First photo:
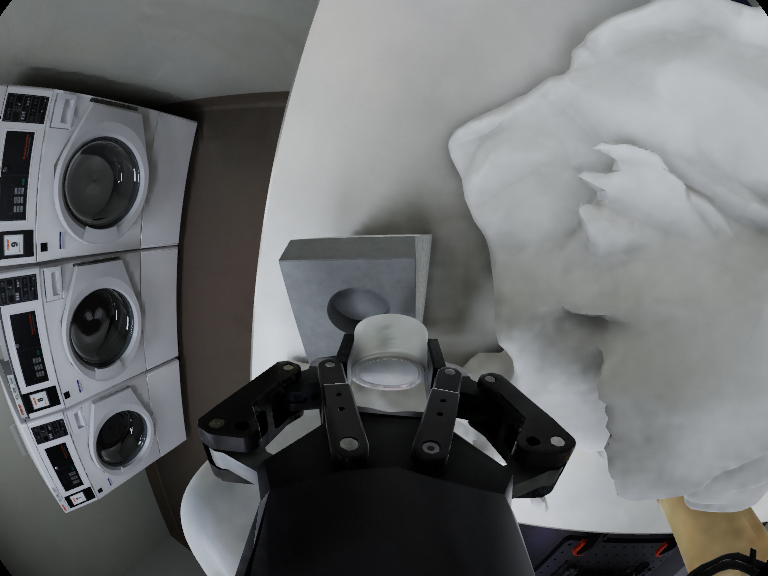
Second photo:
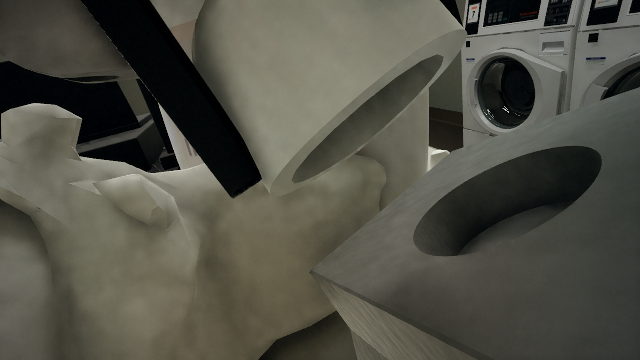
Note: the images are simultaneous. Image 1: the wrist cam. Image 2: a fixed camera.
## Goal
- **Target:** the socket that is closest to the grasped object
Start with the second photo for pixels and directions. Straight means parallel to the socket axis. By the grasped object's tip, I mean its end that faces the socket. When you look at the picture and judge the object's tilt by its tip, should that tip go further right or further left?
The tip should go further left.
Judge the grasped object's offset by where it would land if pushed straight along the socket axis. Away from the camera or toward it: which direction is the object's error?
Toward the camera.
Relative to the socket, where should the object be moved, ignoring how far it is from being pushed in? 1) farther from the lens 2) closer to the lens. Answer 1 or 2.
1
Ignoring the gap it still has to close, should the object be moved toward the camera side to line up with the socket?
No
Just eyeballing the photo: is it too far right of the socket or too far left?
It's too far left.
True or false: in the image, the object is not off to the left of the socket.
False
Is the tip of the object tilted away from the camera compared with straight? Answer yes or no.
no
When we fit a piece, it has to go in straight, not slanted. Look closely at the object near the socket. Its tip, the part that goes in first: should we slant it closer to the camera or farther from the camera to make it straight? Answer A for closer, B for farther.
B
